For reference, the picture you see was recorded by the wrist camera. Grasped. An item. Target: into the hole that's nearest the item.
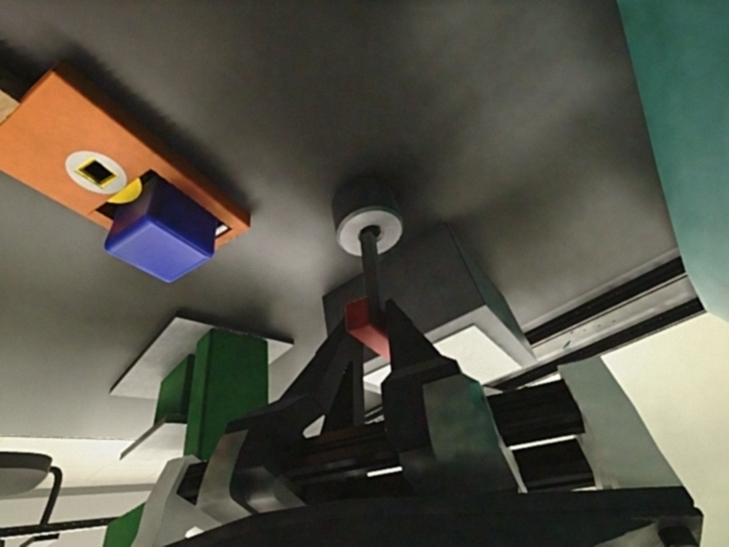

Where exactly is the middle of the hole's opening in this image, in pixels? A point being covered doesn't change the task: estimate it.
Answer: (371, 234)
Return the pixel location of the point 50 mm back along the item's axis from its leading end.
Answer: (375, 304)
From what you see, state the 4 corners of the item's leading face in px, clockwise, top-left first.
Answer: (358, 235), (370, 230), (376, 237), (365, 242)
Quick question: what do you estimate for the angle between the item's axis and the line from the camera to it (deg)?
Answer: 47 deg
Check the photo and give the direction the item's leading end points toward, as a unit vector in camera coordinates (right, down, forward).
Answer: [-0.08, -0.80, 0.60]
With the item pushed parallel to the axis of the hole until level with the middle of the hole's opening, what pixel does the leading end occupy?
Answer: (366, 231)
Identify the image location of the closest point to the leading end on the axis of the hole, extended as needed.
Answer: (372, 239)
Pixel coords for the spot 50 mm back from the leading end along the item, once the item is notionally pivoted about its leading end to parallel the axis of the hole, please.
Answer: (385, 302)
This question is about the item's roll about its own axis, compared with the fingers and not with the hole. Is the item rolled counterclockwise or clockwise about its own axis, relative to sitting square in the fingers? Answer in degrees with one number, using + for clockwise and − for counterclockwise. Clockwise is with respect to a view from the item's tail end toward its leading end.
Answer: -4
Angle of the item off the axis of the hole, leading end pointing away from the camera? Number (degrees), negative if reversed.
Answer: 0
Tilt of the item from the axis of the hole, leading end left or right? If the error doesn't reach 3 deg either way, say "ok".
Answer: Right
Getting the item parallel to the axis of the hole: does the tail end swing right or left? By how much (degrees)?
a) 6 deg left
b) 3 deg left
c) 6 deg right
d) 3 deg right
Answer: c
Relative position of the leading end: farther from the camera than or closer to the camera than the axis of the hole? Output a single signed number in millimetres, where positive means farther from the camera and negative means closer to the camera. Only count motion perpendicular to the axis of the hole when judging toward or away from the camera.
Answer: -4.2
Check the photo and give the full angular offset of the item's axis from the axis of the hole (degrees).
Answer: 6 deg
